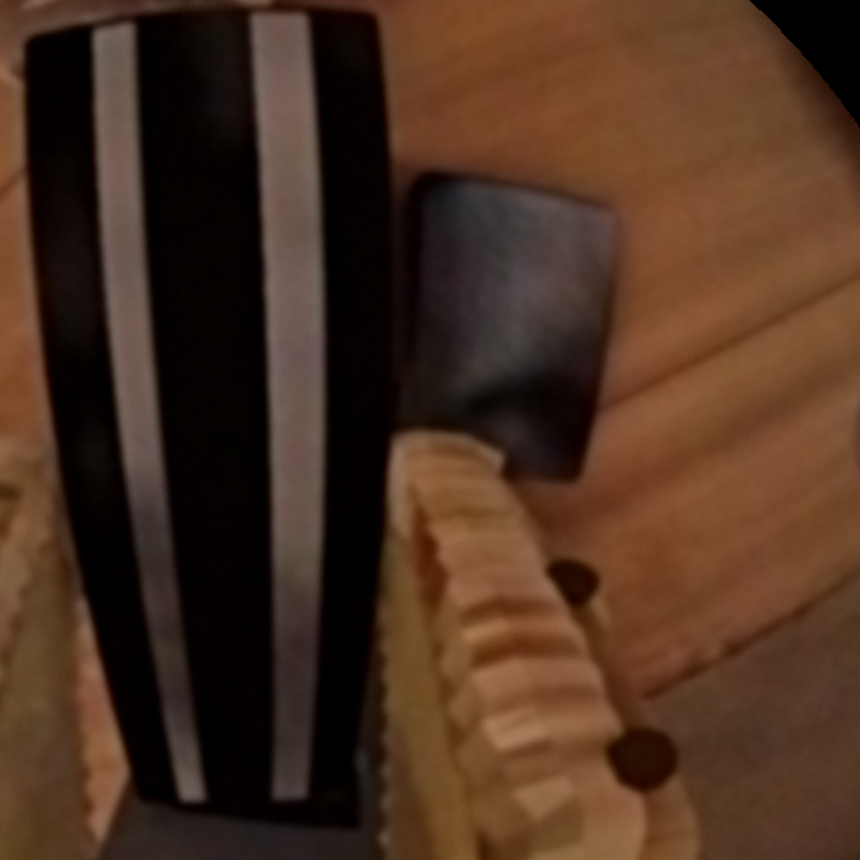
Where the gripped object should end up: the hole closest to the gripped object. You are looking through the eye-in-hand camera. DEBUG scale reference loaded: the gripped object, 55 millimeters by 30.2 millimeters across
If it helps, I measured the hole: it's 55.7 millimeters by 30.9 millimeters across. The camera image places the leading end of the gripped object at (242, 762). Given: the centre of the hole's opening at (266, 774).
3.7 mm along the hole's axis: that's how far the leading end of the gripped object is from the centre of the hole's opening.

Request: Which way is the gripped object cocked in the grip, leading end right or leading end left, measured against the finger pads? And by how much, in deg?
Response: 0 degrees
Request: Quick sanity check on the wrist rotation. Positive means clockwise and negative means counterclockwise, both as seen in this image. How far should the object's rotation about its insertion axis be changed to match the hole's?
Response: 11°
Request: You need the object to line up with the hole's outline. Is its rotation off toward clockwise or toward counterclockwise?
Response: It's off toward counterclockwise.
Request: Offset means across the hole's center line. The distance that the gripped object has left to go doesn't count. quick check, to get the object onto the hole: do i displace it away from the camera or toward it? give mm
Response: toward the camera, 1.9 mm
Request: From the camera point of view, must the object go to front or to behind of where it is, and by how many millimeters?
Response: To front, 1.9 mm
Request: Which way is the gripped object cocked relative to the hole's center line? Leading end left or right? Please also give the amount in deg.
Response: 0 degrees
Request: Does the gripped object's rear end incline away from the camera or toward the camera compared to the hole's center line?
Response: away
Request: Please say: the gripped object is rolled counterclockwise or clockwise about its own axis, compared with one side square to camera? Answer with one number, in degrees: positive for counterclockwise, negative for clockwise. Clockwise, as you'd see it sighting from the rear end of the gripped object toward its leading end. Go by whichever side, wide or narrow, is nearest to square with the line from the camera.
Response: -2
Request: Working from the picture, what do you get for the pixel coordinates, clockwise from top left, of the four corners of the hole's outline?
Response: (183, 721), (366, 739), (363, 830), (155, 805)
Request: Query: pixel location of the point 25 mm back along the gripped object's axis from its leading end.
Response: (239, 698)
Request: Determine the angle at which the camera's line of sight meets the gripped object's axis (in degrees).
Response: 39 degrees
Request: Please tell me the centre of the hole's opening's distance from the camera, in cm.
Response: 15.0 cm
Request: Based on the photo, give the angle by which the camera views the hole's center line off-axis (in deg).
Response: 34 degrees
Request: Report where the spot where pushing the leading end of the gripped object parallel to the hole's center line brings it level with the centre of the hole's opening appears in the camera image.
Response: (243, 769)
